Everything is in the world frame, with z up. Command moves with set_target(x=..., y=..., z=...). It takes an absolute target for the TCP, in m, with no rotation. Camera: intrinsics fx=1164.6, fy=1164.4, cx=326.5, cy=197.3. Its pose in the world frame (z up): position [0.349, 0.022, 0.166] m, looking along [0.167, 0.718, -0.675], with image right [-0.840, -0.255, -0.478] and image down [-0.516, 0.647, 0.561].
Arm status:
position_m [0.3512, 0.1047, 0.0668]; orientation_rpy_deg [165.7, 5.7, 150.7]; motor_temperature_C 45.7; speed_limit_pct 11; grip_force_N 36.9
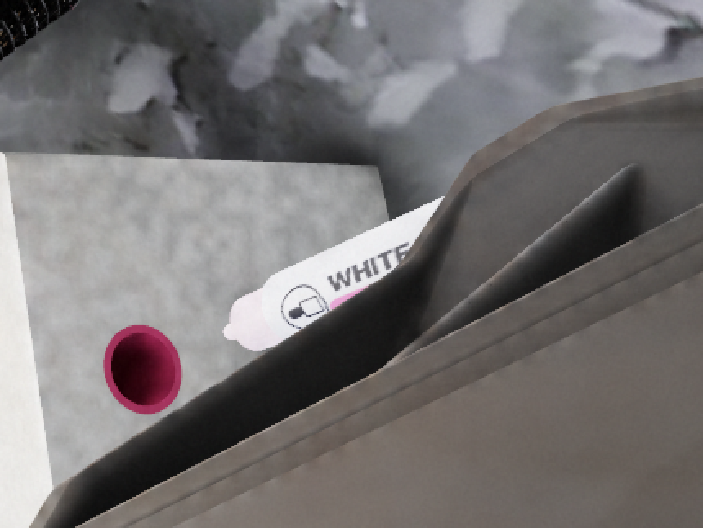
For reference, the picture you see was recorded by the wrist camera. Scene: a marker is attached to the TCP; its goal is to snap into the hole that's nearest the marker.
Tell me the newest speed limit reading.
11%
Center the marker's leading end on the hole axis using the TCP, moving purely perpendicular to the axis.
set_target(x=0.3505, y=0.1051, z=0.0653)
